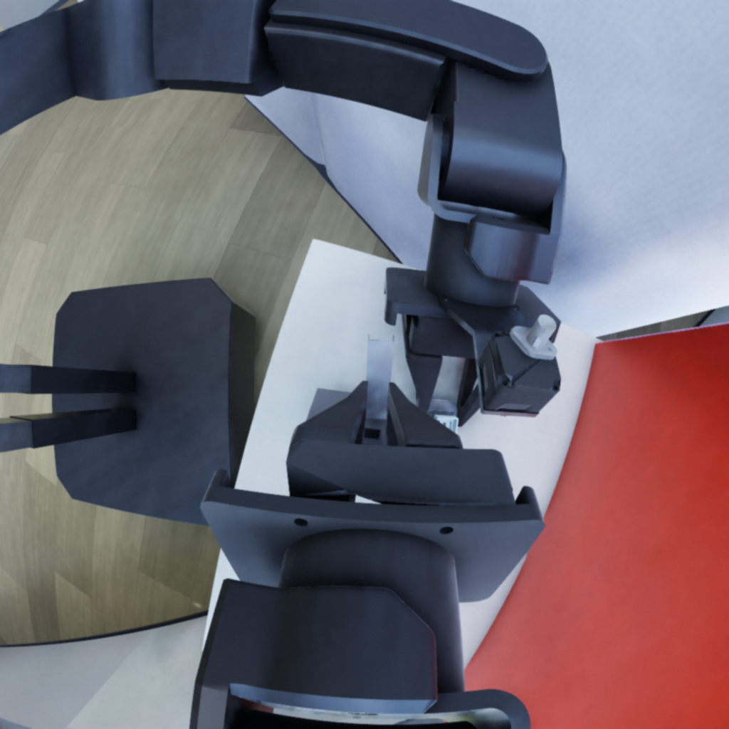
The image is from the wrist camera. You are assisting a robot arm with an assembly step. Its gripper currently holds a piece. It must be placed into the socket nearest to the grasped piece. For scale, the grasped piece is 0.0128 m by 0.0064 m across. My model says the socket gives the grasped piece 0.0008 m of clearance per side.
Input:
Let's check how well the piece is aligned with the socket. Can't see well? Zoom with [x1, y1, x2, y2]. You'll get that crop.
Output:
[310, 330, 430, 450]
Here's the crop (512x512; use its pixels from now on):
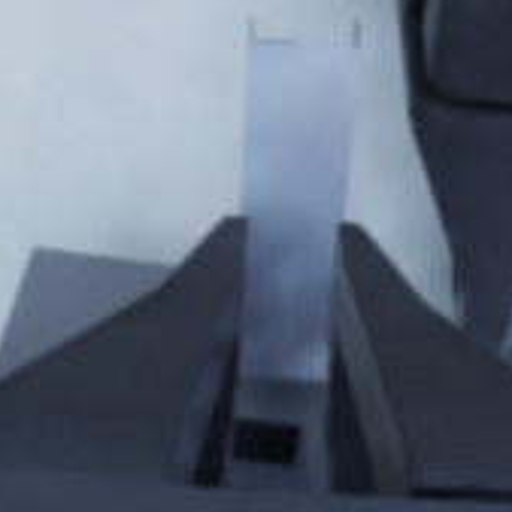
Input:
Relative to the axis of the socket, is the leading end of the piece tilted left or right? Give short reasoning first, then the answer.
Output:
Leading end at (282, 362)
50 mm back along its center line: (304, 37)
If it were straight, that would be at (331, 24)
The difference has a component of 25.0 px left
At about 8.55 px/mm, that's 25.0 / 8.55 = 2.9 mm
Its back end leans asin(2.9 / 50) = 3° that way, so its leading end points right
So: right
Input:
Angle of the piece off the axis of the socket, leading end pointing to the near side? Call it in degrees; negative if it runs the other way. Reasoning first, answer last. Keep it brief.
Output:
If it were straight, the piece would be seen about 53° from end-on
It's seen about 48° from end-on
Its back end leans 53 - 48 = 5° to the near side, so its leading end points to the far side
So: -5
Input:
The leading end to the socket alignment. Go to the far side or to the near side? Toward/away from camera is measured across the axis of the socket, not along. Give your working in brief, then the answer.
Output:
Leading end at (282, 362), socket at (243, 439)
Gap along the axis ≈ 2.9 mm
Pushed straight in, it lands at (280, 379)
Its miss has a component of 64.5 px to the far side
Scale that way ≈ 4.77 px/mm
Offset = 64.5 / 4.77 = 13.5 mm
So: near side
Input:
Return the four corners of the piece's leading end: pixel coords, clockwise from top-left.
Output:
(236, 344), (330, 349), (329, 381), (233, 375)
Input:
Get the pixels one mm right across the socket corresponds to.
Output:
7.8
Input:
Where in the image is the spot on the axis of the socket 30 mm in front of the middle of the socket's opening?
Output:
(269, 244)
